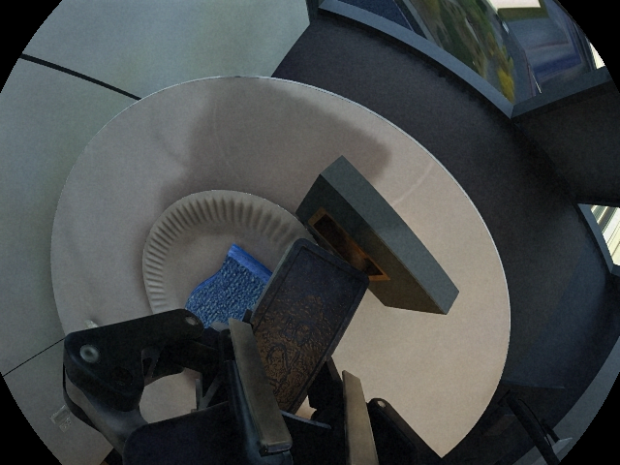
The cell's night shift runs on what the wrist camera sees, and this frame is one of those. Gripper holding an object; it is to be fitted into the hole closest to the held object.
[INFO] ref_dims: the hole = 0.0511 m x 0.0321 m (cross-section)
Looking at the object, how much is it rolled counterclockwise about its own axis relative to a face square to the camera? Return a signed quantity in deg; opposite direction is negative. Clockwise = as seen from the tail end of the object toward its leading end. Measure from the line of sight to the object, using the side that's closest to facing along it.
-13.8
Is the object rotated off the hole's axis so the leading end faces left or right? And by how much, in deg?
left, 14.9 deg
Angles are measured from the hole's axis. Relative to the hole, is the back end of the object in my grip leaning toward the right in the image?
Yes
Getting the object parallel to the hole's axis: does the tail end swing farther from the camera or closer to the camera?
closer
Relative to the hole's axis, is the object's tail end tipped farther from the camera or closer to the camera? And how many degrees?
farther, 4.9 deg
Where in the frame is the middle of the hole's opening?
(345, 248)
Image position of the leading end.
(330, 258)
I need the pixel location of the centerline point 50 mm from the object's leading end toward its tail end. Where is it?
(291, 329)
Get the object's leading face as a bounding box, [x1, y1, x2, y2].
[293, 235, 371, 276]
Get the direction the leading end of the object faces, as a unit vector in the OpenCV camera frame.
[0.48, -0.84, 0.25]
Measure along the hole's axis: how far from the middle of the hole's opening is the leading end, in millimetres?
13 mm
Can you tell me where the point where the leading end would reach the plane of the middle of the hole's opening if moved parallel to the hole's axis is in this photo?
(343, 244)
